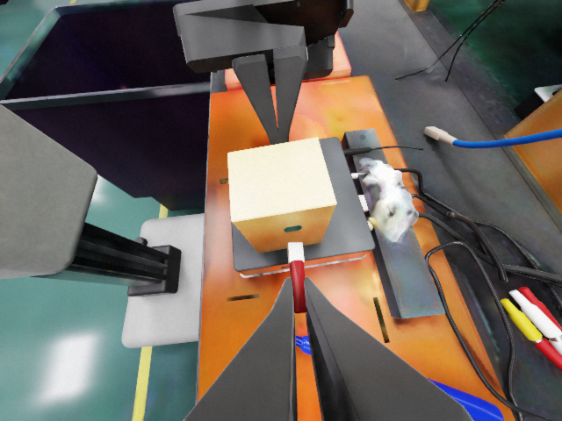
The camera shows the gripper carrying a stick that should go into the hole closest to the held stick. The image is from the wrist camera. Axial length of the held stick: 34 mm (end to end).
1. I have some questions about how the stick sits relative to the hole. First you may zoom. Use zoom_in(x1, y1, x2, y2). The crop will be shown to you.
zoom_in(250, 220, 360, 330)
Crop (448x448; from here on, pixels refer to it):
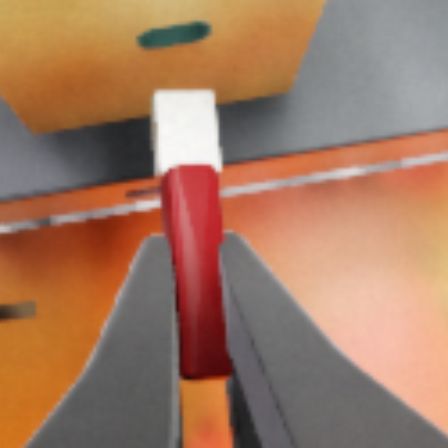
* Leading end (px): [181, 94]
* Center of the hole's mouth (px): [174, 35]
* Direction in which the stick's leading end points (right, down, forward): [-0.05, -0.92, 0.39]
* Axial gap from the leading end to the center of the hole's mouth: 7 mm
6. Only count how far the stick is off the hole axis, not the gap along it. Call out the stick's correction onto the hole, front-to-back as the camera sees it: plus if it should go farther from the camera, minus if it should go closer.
-4 mm
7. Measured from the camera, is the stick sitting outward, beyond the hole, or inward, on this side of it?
Outward
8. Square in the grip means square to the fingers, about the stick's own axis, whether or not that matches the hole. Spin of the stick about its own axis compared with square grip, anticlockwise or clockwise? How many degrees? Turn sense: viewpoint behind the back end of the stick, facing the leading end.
Hard to tell from this view: somewhere between 33.0° clockwise and 5.0° clockwise. I'd look again from closer, or from another side.
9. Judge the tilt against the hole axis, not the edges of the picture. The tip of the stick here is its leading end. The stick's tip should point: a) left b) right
a
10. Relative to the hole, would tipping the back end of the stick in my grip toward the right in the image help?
Yes
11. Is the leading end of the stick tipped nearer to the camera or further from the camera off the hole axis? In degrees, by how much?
0.3° nearer
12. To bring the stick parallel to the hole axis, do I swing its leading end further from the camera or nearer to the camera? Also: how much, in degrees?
0.3° further
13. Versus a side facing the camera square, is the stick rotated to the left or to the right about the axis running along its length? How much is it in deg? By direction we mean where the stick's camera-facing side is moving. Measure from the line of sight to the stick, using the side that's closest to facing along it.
Unclear from this view: somewhere between 1.0° left and 28.0° right. A closer look or another angle would help.
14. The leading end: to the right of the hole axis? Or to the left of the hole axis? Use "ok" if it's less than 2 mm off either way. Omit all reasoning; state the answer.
ok
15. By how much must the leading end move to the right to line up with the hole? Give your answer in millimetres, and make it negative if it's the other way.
0
